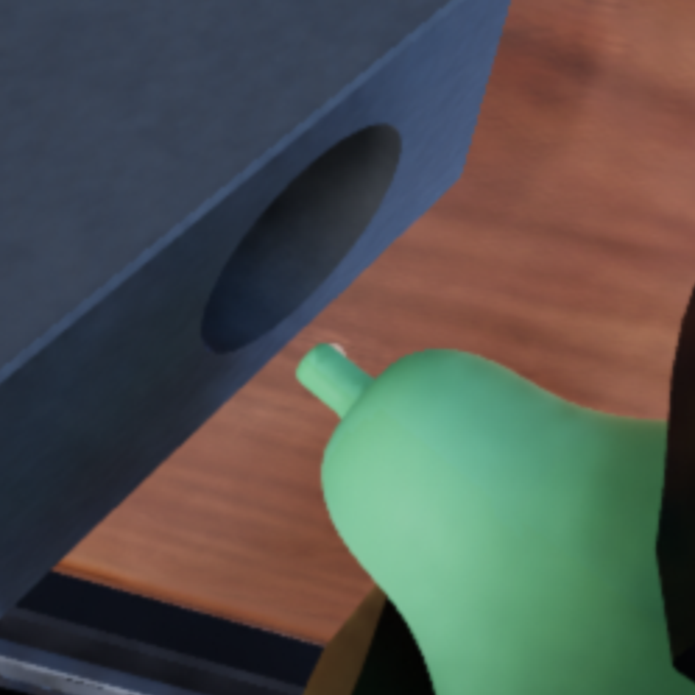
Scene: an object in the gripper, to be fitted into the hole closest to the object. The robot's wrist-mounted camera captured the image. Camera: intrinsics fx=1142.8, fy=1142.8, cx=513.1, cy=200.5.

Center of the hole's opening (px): (306, 240)
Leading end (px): (308, 357)
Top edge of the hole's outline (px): (399, 133)
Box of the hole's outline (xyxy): [201, 123, 400, 353]
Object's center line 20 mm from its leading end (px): (476, 497)
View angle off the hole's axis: 71.8°
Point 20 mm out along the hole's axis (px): (468, 372)

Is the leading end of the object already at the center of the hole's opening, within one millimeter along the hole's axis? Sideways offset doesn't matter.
No
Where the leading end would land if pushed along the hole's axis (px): (247, 305)

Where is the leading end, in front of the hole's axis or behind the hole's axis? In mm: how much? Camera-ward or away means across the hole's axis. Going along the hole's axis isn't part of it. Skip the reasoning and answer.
0.7 mm in front
